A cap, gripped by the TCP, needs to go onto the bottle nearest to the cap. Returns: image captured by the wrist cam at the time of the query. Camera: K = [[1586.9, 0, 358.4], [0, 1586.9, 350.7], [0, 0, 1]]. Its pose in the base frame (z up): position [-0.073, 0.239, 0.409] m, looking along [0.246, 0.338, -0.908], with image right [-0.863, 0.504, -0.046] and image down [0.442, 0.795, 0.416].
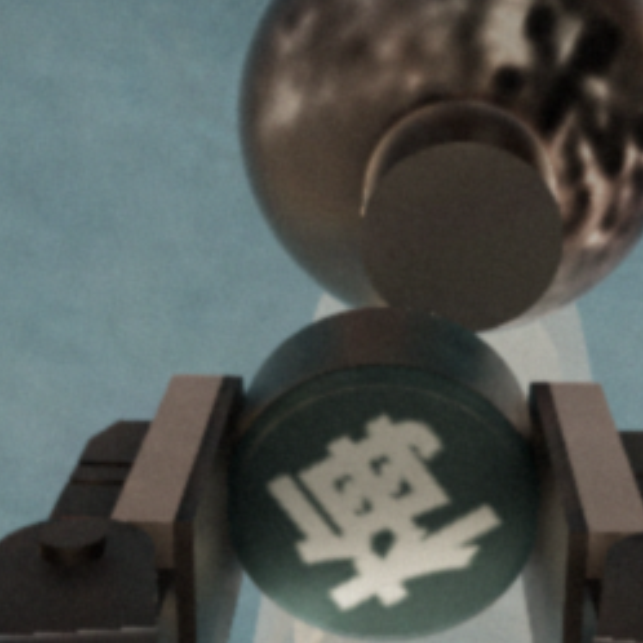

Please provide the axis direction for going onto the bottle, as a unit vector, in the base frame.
[0.00, 0.00, -1.00]
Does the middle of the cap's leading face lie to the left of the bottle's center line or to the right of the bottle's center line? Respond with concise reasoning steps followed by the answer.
Leading end at (385, 439), bottle at (461, 240)
Gap along the axis ≈ 33.0 mm
Pushed straight on, it lands at (393, 311)
Its miss has a component of 66.5 px left
Scale that way ≈ 8.43 px/mm
Offset = 66.5 / 8.43 = 7.9 mm
So: left
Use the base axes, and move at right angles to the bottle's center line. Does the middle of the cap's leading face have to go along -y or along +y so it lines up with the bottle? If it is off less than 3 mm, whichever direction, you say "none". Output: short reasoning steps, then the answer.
Move right ≈ 7.9 mm, along [-0.86, 0.50, 0.00]
Move to the far side ≈ -9.3 mm, along [0.50, 0.86, 0.00]
y: 7.9 × 0.5 + -9.3 × 0.86 = -4.0 mm
So: -y
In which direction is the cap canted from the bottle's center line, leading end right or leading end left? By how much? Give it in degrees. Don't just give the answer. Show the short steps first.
Leading end at (385, 439)
10 mm back along its center line: (383, 489)
If it were straight, that would be at (381, 488)
The difference has a component of 1.5 px right
At about 10.47 px/mm, that's 1.5 / 10.47 = 0.1 mm
Its tail end leans asin(0.1 / 10) = 1° that way, so its leading end points left
So: 1 degree left
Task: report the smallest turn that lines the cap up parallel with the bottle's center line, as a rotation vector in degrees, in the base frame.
[1, 1, 0]
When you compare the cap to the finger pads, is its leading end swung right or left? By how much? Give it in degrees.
0 degrees
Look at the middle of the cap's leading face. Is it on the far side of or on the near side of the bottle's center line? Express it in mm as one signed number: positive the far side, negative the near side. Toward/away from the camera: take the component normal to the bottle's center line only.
9.3
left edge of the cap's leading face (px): (238, 437)
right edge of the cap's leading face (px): (532, 442)
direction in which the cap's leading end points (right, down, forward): [0.03, -0.42, 0.91]
